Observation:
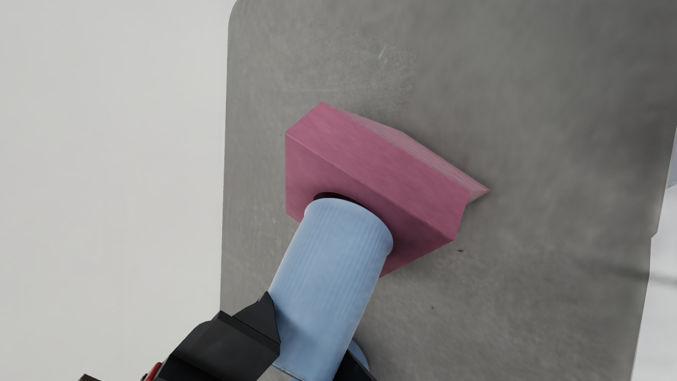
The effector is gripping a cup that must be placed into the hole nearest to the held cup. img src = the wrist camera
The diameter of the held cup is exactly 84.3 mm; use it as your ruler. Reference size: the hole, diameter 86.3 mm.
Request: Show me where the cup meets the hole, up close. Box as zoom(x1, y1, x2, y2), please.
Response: zoom(220, 91, 510, 381)
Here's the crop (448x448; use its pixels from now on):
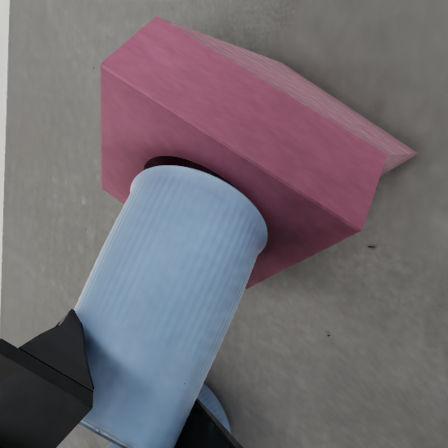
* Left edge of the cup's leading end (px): [132, 183]
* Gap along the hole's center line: 9 mm
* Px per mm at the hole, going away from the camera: 0.7
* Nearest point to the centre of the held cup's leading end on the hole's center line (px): [193, 219]
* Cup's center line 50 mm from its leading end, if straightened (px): [146, 291]
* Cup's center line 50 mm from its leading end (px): [160, 295]
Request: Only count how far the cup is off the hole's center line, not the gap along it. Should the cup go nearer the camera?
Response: No
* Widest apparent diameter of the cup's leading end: 146 px
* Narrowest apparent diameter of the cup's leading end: 79 px
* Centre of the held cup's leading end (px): [195, 216]
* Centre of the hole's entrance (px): [200, 207]
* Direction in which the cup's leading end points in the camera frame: [0.37, -0.67, 0.64]
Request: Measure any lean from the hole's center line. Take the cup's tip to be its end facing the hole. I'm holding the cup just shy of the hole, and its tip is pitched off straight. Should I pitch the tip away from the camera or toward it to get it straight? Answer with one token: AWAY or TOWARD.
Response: TOWARD
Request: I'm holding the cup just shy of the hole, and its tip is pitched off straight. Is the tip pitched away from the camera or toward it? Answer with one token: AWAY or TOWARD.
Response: AWAY
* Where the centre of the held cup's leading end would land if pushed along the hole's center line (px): [203, 204]
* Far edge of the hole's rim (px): [186, 229]
